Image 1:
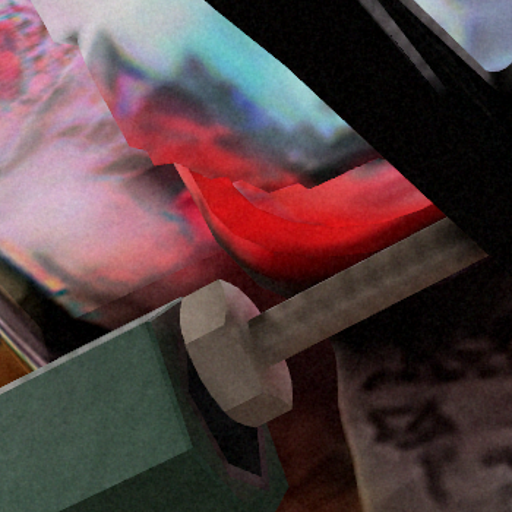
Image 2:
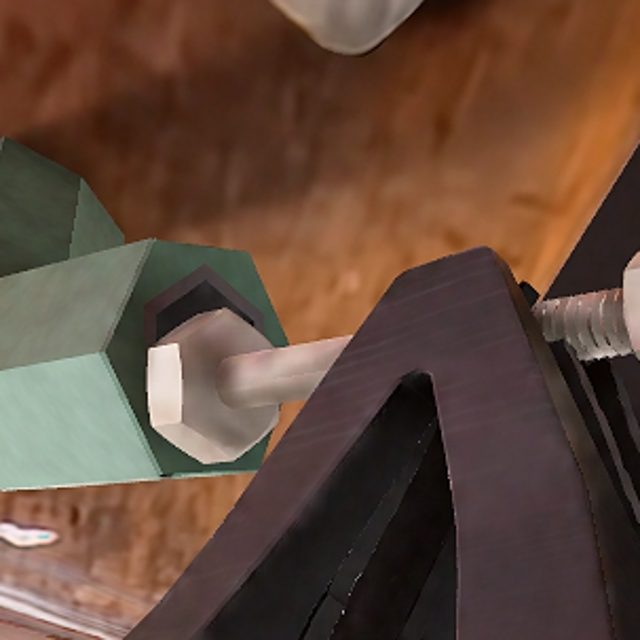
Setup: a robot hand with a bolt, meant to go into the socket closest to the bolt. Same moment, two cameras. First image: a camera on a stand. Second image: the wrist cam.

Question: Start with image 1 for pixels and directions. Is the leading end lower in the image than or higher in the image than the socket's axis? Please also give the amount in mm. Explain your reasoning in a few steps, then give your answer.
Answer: Leading end at (213, 366), socket at (224, 409)
Gap along the axis ≈ 1.9 mm
Pushed straight in, it lands at (199, 373)
Its miss has a component of 43.6 px toward the top of the picture
Scale that way ≈ 8.63 px/mm
Offset = 43.6 / 8.63 = 5.1 mm
=> Higher, 5.1 mm
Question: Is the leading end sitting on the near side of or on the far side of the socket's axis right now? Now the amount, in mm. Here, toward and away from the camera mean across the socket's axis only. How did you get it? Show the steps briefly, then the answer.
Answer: Image 1: leading end at (213, 366), socket at (224, 409)
Image 2: leading end at (196, 388), socket at (208, 356)
Let g be the gap along the axis, d the offset away from image 1's camera, and s the offset downward in image 1
s ≈ -5.0 mm
In image 1 it looks 1.1 mm out along the axis: 0.95 g + 0.31 d + 0.01 s = 1.1
In image 2 it looks 3.4 mm across the axis (down is positive): -0.97 d - 0.25 s = 3.4
Solving: g = 1.9 mm, d = -2.2 mm
=> Near side, 2.2 mm
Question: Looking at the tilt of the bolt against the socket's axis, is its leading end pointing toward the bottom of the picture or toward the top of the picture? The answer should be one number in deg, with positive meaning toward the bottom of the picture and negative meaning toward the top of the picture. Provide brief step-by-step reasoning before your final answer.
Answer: Leading end at (213, 366)
30 mm back along its center line: (445, 247)
If it were straight, that would be at (447, 253)
The difference has a component of 5.8 px toward the top of the picture
At about 9.11 px/mm, that's 5.8 / 9.11 = 0.6 mm
Its back end leans asin(0.6 / 30) = 1° that way, so its leading end points toward the bottom of the picture
=> 1
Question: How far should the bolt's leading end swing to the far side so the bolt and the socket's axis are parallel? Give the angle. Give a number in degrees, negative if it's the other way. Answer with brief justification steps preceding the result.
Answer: If it were straight, the bolt would be seen about 72° from end-on
It's seen about 73° from end-on
Its back end leans 73 - 72 = 1° to the far side, so its leading end points to the near side
=> 1
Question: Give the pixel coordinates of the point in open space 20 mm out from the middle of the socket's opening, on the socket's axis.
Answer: (375, 338)
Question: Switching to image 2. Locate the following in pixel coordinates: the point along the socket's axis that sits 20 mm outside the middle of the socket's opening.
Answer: (334, 336)
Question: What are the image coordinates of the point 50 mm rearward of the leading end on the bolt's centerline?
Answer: (566, 329)
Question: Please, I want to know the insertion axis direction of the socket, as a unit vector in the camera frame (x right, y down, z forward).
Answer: [-0.75, 0.18, 0.63]
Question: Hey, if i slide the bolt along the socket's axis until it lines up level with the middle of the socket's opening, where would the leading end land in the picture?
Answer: (185, 390)
